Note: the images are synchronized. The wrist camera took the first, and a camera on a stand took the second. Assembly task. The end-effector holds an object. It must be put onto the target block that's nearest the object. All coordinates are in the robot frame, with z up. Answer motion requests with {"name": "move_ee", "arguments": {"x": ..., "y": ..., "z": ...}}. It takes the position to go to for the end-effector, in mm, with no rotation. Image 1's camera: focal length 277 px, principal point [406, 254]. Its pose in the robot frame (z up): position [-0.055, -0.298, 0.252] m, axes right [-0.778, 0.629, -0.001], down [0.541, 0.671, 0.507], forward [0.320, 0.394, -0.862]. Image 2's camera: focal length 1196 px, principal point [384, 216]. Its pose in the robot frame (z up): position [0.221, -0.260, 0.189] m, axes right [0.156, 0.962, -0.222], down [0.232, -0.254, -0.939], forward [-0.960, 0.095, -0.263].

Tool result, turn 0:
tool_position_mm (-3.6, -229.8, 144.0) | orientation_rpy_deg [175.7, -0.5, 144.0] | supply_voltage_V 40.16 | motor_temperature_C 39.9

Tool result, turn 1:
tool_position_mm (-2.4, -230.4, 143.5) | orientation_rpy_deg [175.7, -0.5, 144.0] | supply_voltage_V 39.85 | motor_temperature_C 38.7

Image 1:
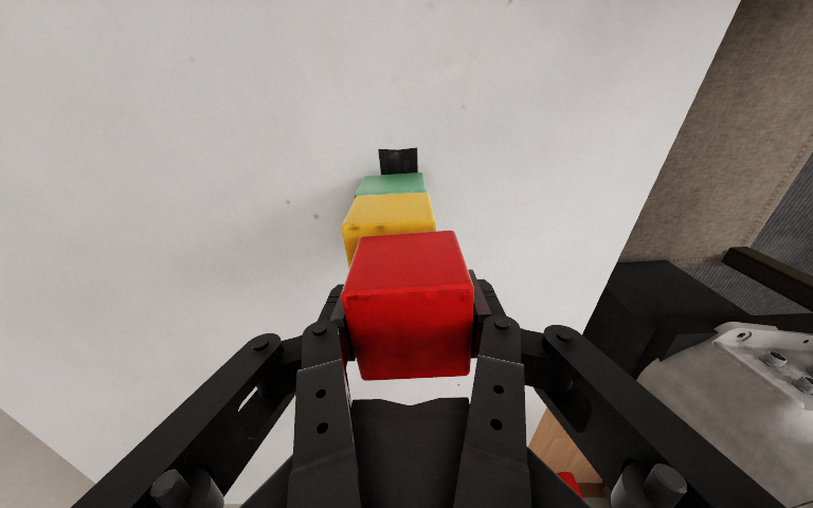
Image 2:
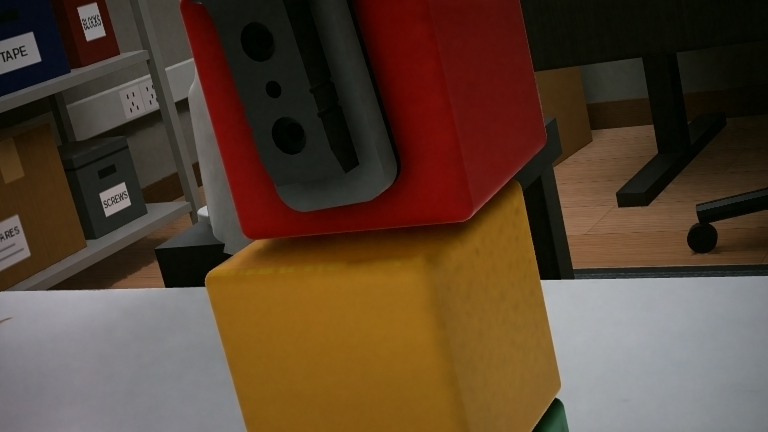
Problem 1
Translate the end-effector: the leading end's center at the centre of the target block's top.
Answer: {"name": "move_ee", "arguments": {"x": 3.3, "y": -239.2, "z": 141.3}}
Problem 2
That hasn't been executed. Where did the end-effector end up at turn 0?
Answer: (-3.6, -229.8, 144.0)
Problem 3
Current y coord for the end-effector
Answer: -230.4
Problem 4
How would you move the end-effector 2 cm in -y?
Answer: {"name": "move_ee", "arguments": {"x": -2.4, "y": -250.4, "z": 143.5}}
